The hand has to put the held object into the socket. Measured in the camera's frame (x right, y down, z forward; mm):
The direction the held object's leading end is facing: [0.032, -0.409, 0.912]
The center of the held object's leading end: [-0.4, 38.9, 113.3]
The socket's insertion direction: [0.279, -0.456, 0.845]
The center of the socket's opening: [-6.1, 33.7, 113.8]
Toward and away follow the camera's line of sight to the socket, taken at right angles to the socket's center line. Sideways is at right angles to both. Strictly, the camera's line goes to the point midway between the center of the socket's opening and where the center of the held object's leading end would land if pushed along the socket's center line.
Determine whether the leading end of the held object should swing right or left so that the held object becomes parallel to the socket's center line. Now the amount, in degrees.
12 degrees right
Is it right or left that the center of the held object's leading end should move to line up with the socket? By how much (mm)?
7.3 mm left
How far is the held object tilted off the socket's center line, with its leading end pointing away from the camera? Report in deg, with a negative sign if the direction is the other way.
8
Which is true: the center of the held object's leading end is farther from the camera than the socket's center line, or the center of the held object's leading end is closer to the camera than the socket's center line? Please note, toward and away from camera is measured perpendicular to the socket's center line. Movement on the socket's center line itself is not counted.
farther
